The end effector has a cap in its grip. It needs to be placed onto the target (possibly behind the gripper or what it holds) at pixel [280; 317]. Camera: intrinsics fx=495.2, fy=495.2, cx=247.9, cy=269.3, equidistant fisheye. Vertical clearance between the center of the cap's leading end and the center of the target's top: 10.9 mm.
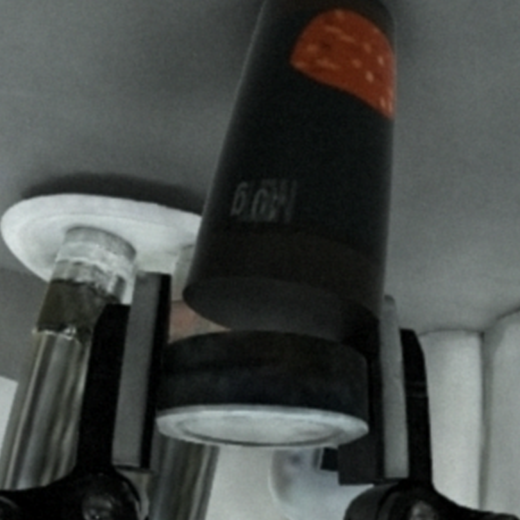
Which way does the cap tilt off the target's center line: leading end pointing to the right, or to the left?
left
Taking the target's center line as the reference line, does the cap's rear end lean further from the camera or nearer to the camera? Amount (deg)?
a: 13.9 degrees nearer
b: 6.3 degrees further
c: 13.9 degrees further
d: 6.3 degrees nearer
d
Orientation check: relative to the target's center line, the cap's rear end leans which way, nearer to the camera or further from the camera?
nearer
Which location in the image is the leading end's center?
(261, 368)
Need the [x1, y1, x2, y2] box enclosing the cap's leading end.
[157, 330, 366, 394]
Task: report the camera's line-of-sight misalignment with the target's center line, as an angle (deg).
72.8
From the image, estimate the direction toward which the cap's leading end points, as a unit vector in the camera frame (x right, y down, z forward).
[0.05, -0.88, 0.48]
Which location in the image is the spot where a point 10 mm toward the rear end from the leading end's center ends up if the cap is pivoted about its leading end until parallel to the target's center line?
(251, 419)
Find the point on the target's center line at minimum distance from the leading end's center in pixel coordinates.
(270, 370)
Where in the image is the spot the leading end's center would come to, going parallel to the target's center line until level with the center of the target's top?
(271, 315)
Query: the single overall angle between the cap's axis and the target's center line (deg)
10.5
